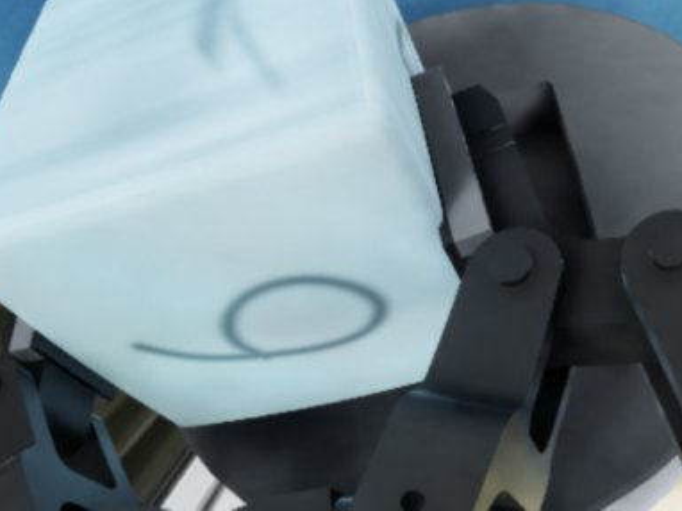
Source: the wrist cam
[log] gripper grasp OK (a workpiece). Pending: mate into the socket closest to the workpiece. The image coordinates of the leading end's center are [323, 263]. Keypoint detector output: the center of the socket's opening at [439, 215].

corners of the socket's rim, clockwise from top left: [313, 144], [550, 78], [615, 306], [296, 368]
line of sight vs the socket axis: 38.5°
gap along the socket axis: 15.8 mm
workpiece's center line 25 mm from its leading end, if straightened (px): [276, 199]
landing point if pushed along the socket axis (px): [348, 296]
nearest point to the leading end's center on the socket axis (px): [422, 177]
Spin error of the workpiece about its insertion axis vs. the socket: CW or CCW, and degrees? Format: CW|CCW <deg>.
CCW 6.7
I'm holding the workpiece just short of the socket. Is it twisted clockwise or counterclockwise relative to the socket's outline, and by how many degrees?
Counterclockwise, 6.7 degrees.
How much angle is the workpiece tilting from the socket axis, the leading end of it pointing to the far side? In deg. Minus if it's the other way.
0.7
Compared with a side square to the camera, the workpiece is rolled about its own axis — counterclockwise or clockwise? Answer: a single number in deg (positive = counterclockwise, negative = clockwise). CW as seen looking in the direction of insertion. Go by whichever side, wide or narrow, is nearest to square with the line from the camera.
-25.4
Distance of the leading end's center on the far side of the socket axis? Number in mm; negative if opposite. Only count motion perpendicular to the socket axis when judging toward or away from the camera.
-7.6
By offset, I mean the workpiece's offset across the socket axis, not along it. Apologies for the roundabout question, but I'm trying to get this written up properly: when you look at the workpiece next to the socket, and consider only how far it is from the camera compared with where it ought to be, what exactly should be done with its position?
Move it farther from the camera
